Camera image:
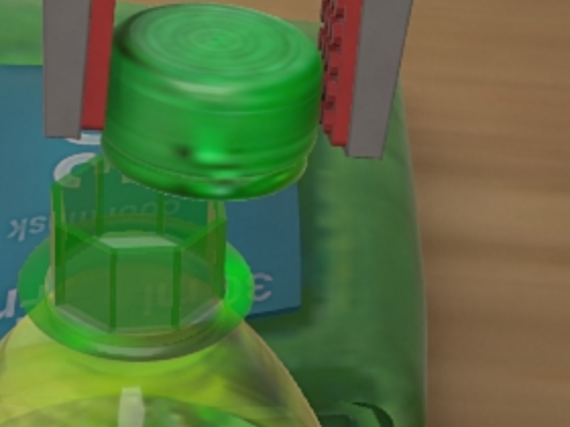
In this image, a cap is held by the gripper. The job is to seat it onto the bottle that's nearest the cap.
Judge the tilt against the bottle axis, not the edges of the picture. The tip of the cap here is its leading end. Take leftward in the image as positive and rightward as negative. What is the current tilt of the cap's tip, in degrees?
3°

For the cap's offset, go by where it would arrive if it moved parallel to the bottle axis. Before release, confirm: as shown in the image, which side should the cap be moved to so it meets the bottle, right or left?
Left

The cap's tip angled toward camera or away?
toward

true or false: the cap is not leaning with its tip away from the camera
true

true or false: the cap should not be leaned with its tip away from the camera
false

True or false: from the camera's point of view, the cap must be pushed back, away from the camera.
False
